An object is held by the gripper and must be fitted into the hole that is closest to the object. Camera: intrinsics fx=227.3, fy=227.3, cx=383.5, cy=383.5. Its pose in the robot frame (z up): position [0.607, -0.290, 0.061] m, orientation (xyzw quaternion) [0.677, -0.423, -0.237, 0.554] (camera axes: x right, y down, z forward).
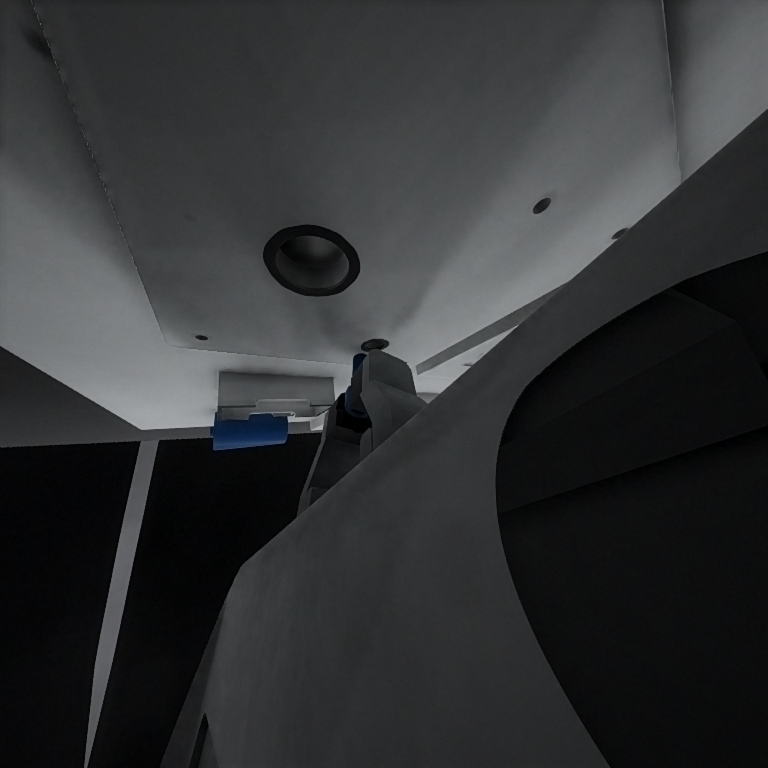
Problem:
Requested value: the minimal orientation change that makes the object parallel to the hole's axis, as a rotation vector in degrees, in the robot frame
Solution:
[18, -21, 0]

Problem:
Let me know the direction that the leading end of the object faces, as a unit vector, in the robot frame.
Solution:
[-0.35, -0.31, -0.88]

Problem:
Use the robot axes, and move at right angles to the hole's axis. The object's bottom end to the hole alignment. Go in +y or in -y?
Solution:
-y

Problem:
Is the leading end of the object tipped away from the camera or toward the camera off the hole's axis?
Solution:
away

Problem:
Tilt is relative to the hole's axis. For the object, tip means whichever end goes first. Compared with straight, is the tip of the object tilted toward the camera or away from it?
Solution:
The tip is tilted 28° away from the camera.

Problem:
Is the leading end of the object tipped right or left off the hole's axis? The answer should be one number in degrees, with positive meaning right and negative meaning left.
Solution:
+4

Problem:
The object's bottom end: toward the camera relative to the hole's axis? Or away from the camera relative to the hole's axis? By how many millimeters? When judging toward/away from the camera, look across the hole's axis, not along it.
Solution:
5 mm away

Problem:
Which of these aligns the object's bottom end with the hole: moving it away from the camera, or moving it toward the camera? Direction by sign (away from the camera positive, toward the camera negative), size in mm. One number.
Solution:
-5
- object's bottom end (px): [361, 359]
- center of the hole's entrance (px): [374, 345]
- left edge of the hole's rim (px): [364, 346]
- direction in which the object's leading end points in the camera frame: [-0.06, -0.72, 0.69]
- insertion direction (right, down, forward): [-0.15, -0.95, 0.27]
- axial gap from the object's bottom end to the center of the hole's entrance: 4 mm
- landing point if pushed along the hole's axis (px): [360, 352]
